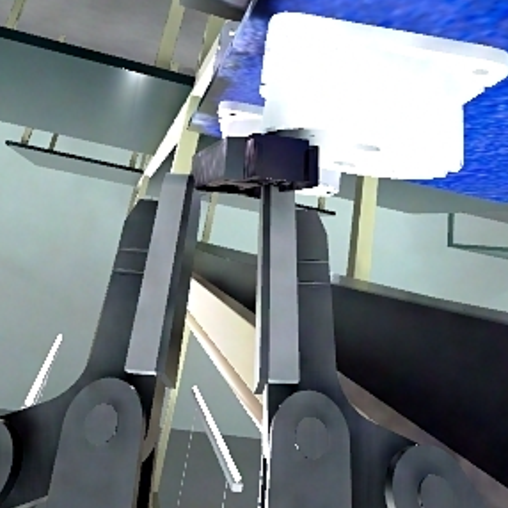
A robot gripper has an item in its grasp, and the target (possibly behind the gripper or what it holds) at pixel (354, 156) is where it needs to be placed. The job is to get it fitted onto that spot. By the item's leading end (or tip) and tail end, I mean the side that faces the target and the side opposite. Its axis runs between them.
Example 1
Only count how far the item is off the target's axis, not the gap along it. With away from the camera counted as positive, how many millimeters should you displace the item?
4.6 mm
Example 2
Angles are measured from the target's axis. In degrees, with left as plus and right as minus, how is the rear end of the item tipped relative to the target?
-7°
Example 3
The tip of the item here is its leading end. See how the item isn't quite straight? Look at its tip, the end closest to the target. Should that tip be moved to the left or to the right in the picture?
Right
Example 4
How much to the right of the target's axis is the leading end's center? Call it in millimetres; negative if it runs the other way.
-20.9
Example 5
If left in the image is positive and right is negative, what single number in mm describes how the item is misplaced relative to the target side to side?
+20.9 mm
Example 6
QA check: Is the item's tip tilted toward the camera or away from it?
The tip is tilted 2° toward the camera.
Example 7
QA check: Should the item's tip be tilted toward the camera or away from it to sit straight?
The tip should be tilted 2° away from the camera.
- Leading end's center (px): (252, 150)
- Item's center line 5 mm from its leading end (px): (250, 175)
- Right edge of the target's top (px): (458, 173)
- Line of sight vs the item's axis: 80°
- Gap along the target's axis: 3.2 mm
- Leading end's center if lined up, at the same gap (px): (353, 171)
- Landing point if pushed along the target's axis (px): (254, 135)
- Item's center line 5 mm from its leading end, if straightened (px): (247, 175)
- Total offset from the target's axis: 21.4 mm
